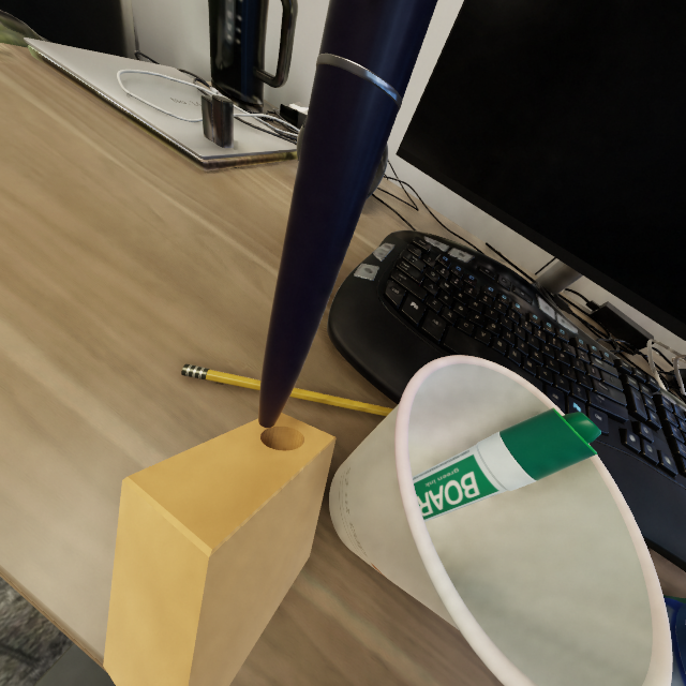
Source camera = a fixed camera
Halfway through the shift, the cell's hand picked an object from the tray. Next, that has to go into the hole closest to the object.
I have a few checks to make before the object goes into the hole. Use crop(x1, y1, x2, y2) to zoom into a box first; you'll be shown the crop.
crop(150, 320, 360, 530)
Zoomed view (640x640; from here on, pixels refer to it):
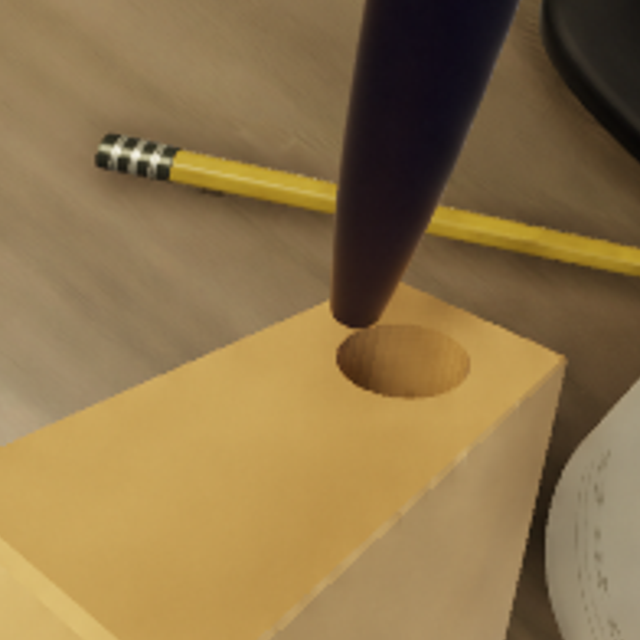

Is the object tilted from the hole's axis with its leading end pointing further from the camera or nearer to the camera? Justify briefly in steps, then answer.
If it were straight, the object would be seen about 62° from end-on
It's seen about 33° from end-on
Its rear end leans 62 - 33 = 29° nearer to the camera, so its leading end points further from the camera
Final answer: further

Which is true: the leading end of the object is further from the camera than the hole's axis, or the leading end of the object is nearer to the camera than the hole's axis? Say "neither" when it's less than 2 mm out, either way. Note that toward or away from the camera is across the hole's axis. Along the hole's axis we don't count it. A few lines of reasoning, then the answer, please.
Leading end at (358, 304), hole at (405, 358)
Gap along the axis ≈ 7.4 mm
Pushed straight in, it lands at (345, 375)
Its miss has a component of 23.3 px nearer to the camera
Scale that way ≈ 5.76 px/mm
Offset = 23.3 / 5.76 = 4.0 mm
Final answer: nearer

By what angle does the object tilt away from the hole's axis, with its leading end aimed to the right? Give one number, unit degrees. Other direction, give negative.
-4

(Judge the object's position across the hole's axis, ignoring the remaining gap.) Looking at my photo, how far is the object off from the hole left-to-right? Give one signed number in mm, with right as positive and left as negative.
-5.5 mm

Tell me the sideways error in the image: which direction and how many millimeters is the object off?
Left, 5.5 mm

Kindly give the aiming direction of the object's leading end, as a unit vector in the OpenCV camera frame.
[-0.34, 0.75, 0.57]

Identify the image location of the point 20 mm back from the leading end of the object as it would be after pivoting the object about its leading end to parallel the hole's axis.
(395, 102)
